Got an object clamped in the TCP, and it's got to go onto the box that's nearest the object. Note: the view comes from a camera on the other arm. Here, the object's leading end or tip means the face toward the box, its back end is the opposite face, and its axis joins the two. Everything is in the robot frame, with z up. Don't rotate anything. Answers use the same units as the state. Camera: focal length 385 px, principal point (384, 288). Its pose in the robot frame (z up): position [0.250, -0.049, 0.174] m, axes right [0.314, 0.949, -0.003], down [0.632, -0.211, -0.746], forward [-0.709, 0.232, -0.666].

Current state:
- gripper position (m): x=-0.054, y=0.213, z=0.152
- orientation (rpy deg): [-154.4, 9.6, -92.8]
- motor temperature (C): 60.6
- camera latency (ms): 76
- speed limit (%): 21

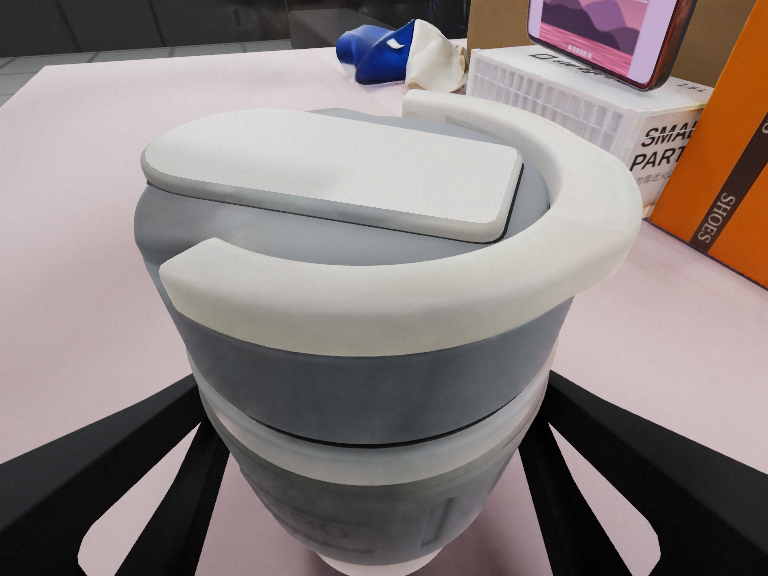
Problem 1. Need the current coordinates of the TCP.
x=-0.054, y=0.213, z=0.152

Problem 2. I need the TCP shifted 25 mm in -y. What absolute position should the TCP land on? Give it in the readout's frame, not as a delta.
x=-0.054, y=0.188, z=0.152
